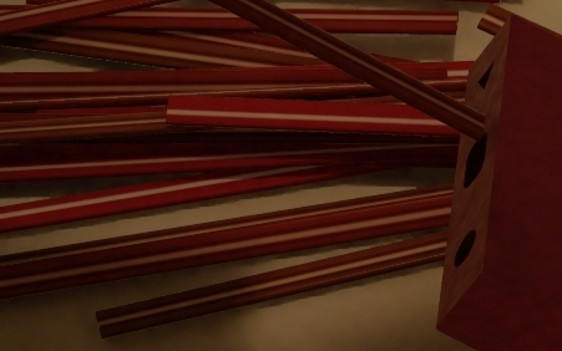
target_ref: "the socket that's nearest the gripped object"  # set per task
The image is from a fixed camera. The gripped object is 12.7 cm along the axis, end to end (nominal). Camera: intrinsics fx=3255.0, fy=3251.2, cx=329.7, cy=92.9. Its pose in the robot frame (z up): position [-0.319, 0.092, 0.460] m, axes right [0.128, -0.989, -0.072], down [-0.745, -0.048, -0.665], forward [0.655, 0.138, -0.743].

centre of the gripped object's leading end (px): (481, 128)
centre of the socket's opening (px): (475, 160)
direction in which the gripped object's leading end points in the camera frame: [0.86, 0.45, 0.23]
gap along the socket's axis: 1.9 mm
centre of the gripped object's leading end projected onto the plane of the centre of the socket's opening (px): (492, 133)
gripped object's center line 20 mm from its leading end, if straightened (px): (371, 70)
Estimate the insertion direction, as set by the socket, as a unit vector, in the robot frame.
[-0.08, -0.85, -0.53]
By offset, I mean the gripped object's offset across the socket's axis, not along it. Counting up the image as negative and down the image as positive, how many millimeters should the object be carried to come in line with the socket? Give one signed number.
+4.9 mm
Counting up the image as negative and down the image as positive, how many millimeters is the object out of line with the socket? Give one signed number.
-4.9 mm
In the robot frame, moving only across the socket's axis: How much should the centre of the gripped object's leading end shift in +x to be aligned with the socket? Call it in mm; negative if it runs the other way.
-2.3
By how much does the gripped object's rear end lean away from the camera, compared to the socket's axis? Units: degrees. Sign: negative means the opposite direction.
-0.5
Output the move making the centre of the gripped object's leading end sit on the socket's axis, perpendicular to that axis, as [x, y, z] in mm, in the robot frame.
[-2.3, 2.6, -3.8]
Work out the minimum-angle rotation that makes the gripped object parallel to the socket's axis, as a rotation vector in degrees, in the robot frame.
[0, 0, 0]
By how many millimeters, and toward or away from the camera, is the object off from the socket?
1.7 mm toward the camera.
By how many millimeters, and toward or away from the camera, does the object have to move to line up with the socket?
1.7 mm away from the camera.
